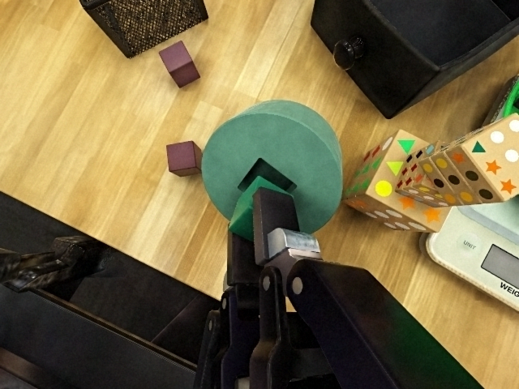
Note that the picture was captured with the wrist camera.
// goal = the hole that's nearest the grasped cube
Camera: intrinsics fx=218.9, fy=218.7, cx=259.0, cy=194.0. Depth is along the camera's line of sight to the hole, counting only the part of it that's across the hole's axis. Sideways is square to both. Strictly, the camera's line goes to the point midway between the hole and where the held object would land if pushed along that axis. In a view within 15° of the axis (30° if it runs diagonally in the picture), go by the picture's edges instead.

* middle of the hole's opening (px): (265, 186)
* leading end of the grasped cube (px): (265, 197)
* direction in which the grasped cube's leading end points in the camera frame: [0.17, -0.68, 0.71]
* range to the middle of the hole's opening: 13.9 cm
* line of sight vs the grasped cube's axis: 45°
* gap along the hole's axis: 7.4 mm
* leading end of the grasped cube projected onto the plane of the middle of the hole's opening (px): (268, 191)
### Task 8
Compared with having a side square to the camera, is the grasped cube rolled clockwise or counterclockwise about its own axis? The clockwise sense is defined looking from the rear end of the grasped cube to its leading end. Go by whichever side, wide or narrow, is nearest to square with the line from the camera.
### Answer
clockwise
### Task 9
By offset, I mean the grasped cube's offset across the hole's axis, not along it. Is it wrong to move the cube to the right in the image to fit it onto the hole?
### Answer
Yes
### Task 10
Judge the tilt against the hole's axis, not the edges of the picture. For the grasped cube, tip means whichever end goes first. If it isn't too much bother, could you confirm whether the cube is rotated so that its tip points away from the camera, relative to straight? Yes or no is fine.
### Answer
No
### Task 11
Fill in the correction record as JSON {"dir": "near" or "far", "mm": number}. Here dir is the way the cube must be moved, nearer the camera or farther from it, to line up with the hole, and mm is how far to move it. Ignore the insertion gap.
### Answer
{"dir": "near", "mm": 1.9}
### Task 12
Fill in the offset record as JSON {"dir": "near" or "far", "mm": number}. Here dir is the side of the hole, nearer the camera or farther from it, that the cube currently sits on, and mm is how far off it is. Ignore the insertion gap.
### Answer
{"dir": "far", "mm": 1.9}
